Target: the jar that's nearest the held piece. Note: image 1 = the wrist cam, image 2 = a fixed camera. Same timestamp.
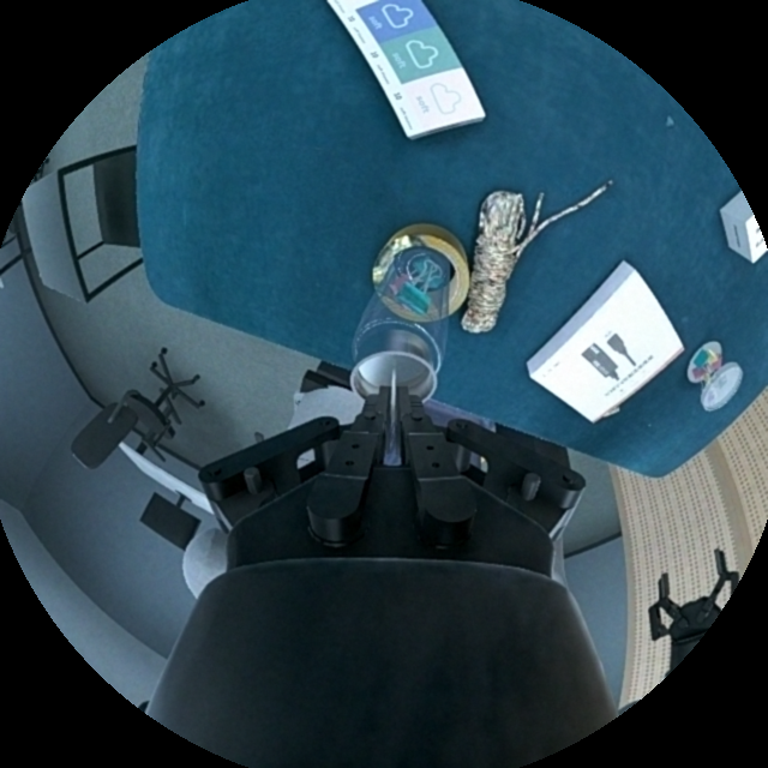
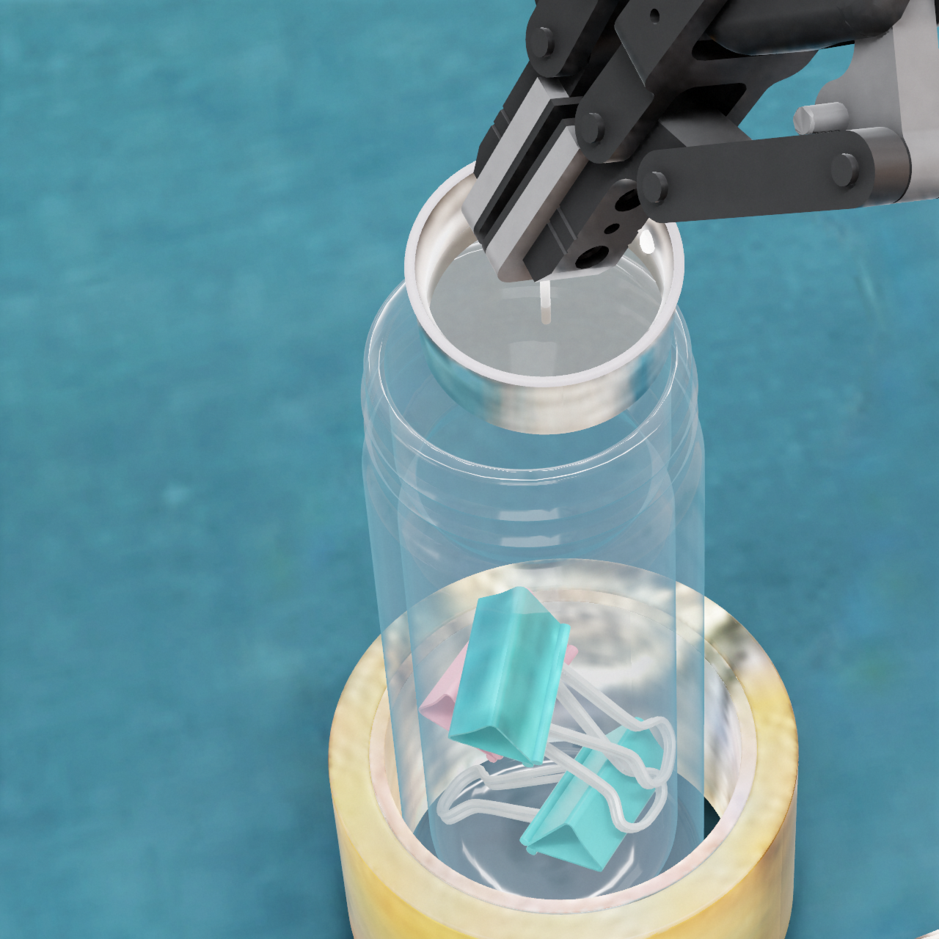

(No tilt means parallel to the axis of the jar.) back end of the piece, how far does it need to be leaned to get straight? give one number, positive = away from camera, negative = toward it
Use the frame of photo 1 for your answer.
-2°
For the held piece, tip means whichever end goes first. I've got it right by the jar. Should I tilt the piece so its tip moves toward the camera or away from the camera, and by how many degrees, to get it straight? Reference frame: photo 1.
Tip away from the camera, 2°
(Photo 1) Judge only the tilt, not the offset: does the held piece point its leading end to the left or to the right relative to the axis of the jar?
left
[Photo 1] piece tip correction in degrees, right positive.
10
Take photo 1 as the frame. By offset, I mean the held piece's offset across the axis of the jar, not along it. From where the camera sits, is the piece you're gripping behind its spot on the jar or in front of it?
In front
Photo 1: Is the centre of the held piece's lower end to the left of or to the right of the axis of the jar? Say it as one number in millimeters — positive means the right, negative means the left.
-1.1
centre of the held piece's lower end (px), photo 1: (394, 359)
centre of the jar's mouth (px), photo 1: (396, 358)
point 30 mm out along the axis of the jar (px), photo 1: (387, 390)
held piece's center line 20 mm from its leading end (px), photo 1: (393, 382)
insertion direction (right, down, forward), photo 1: [0.21, -0.68, 0.70]
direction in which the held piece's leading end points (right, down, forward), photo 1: [0.04, -0.74, 0.67]
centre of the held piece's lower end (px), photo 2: (546, 322)
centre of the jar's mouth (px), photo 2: (527, 352)
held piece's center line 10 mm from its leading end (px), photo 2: (545, 295)
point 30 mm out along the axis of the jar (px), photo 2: (521, 246)
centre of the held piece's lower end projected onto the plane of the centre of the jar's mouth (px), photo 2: (547, 343)
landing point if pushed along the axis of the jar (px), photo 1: (395, 353)
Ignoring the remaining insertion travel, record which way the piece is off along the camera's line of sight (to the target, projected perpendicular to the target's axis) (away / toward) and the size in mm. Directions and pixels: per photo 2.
Away, 1.9 mm
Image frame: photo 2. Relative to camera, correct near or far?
Near
